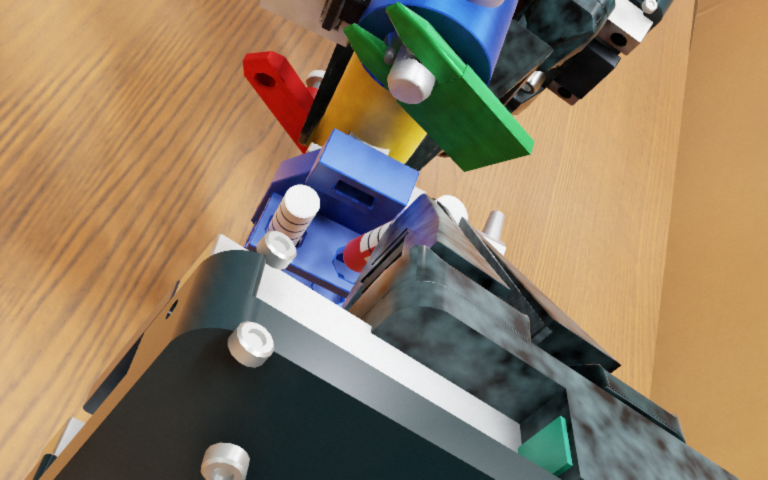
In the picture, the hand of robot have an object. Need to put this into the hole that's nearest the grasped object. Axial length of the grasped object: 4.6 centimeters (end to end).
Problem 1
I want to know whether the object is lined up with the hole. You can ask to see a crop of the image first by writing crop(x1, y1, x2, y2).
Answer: crop(290, 230, 390, 330)
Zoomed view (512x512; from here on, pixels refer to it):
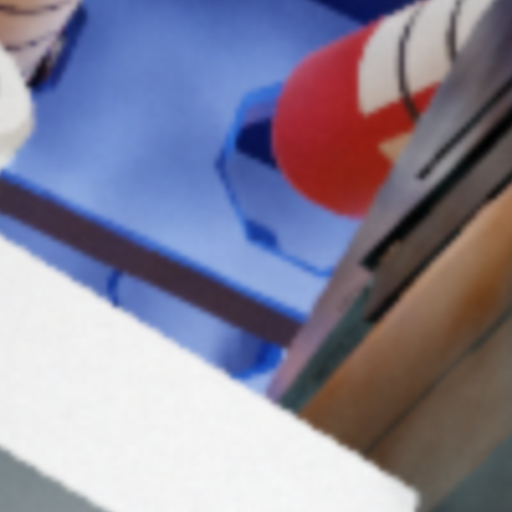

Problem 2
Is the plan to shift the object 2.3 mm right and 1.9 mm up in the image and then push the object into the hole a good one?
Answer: Not yet. Tilt the object's tail end 9 degrees left and 7 degrees up in the image, pivoting on its leading end. Then make that move, and push it straight in.
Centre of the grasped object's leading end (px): (329, 143)
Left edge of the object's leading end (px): (260, 131)
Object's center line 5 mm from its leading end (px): (374, 123)
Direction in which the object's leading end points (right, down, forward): [-0.48, 0.22, 0.85]
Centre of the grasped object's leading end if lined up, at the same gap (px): (373, 114)
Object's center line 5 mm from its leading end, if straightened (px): (360, 108)
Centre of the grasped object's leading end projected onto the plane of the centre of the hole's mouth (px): (277, 202)
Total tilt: 12 degrees
